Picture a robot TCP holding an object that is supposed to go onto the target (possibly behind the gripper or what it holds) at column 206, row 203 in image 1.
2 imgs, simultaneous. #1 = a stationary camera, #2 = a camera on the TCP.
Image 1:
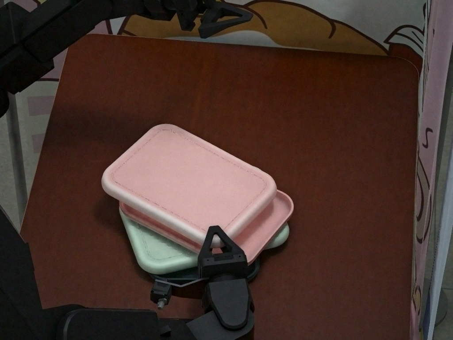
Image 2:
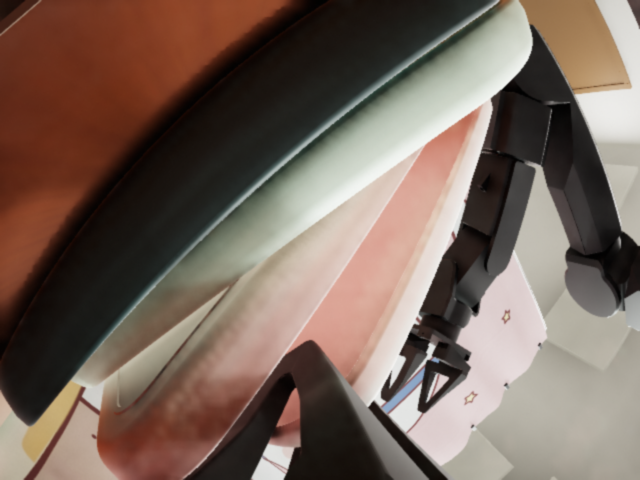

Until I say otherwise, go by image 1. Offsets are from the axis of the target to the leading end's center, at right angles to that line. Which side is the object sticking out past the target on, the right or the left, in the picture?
left
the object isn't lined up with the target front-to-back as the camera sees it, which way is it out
back, away from the camera
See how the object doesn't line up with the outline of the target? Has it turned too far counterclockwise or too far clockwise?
clockwise
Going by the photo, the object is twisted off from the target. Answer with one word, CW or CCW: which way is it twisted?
CW
